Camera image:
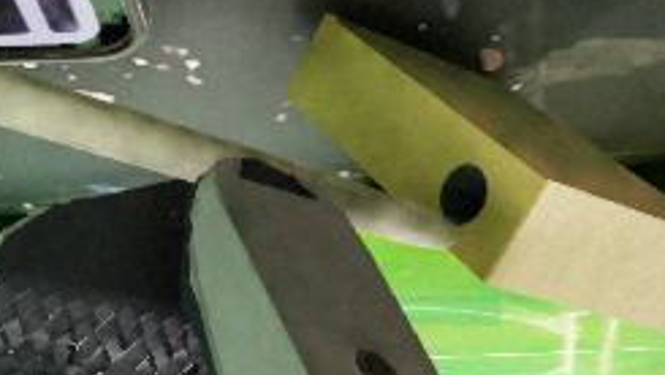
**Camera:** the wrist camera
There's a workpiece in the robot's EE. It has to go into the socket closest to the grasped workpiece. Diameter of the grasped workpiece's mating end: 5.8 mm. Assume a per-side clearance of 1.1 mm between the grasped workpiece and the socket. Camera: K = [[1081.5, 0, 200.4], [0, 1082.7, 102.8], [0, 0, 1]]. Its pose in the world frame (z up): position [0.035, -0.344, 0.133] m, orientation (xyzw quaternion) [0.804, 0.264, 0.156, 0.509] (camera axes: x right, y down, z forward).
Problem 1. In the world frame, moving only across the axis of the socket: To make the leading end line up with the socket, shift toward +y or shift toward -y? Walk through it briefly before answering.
Move toward the bottom of the picture ≈ -6.0 mm, along [0.00, -0.48, 0.88]
Move away from the viewer ≈ 1.9 mm, along [0.00, -0.88, -0.48]
y: -6.0 × -0.48 + 1.9 × -0.88 = 1.2 mm
So: +y

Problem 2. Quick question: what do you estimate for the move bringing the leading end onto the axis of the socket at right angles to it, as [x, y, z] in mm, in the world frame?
[0.0, 1.2, -6.2]

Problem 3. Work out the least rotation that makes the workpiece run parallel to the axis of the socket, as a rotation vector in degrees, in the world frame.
[0, 1, 0]

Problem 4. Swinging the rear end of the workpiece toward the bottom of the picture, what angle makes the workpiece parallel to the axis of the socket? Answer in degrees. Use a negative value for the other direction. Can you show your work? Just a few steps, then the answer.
Leading end at (452, 236)
50 mm back along its center line: (149, 143)
If it were straight, that would be at (148, 147)
The difference has a component of 4.1 px toward the top of the picture
At about 8.8 px/mm, that's 4.1 / 8.8 = 0.5 mm
Its rear end leans asin(0.5 / 50) = 1° that way, so its leading end points toward the bottom of the picture
So: +1

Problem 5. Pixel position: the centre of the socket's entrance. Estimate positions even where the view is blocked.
(463, 194)

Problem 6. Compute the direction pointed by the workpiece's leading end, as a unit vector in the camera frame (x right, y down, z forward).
[0.81, 0.28, 0.52]

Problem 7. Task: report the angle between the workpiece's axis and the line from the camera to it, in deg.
44

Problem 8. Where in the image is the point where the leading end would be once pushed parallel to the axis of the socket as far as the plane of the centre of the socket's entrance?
(460, 238)
